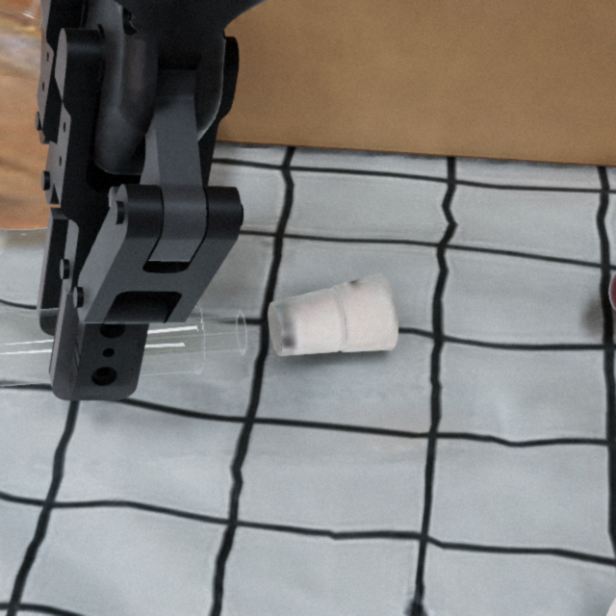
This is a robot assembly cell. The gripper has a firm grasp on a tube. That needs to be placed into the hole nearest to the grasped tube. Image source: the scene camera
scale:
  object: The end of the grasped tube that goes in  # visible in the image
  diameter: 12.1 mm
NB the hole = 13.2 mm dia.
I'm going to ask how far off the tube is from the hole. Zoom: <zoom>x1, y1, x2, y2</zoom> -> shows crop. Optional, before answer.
<zoom>150, 250, 320, 420</zoom>
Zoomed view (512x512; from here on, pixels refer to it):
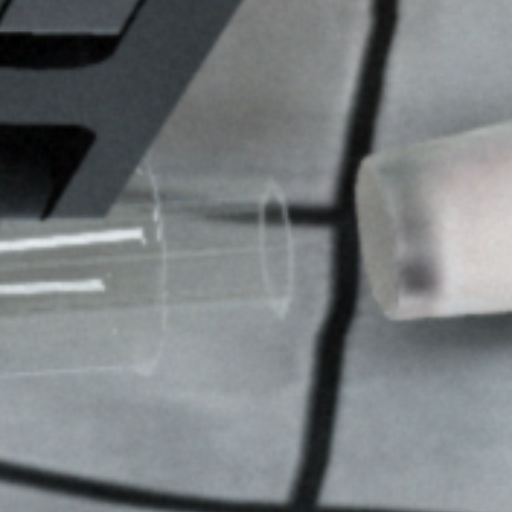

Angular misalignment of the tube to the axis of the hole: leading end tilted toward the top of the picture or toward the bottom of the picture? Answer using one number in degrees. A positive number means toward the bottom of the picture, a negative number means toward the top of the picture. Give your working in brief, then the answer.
Leading end at (276,247)
10 mm back along its center line: (165,255)
If it were straight, that would be at (166,265)
The difference has a component of 9.5 px toward the top of the picture
At about 11.34 px/mm, that's 9.5 / 11.34 = 0.8 mm
Its tail end leans asin(0.8 / 10) = 5° that way, so its leading end points toward the bottom of the picture
Final answer: 5

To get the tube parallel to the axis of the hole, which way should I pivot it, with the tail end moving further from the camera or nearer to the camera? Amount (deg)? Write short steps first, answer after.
Leading end at (276,247)
10 mm back along its center line: (165,255)
If it were straight, that would be at (166,265)
The difference has a component of 0.7 px nearer to the camera
At about 2.03 px/mm, that's 0.7 / 2.03 = 0.3 mm
Its tail end leans asin(0.3 / 10) = 2° that way, so its leading end points further from the camera
Final answer: further, 2 degrees

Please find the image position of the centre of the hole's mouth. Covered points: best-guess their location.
(376,238)

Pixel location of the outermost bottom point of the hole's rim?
(387,312)

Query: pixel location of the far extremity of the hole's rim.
(360,241)

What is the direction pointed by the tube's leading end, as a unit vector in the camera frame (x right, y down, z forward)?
[0.96, -0.07, 0.26]

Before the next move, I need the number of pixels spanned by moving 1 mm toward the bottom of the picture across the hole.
11.1

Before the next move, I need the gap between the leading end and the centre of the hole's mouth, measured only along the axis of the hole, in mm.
10.0 mm

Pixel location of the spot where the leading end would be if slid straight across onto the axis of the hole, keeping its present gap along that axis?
(267,255)

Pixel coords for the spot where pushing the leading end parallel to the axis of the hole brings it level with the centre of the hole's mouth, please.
(385,230)

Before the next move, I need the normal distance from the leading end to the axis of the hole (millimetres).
4.3 mm
